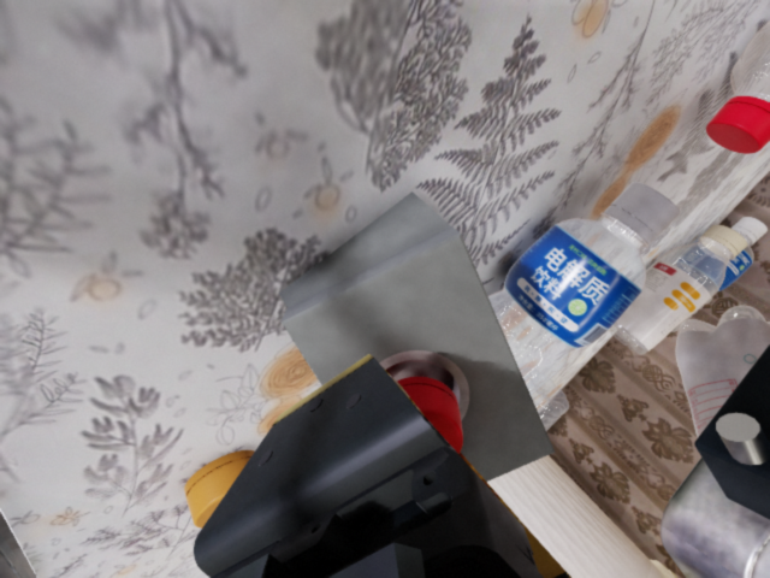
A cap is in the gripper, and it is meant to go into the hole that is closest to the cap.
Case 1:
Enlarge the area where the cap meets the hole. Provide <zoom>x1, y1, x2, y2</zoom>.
<zoom>340, 270, 530, 460</zoom>
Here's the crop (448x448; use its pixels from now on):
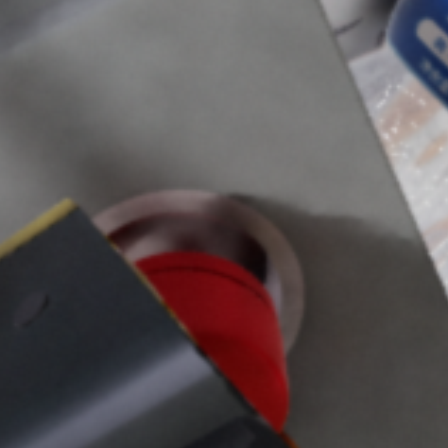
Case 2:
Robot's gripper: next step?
Tilt the cap's rear end 8° right and 6° towards the camera, pivoting on its leading end. Then slide it straight in.
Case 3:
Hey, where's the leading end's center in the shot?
(183, 325)
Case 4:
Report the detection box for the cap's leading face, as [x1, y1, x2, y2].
[89, 250, 277, 393]
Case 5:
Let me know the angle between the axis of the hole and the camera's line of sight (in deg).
35°
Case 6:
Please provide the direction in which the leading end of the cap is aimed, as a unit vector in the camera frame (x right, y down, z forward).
[0.05, -0.44, 0.90]
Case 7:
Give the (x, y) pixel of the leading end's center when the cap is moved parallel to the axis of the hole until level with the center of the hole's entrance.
(180, 314)
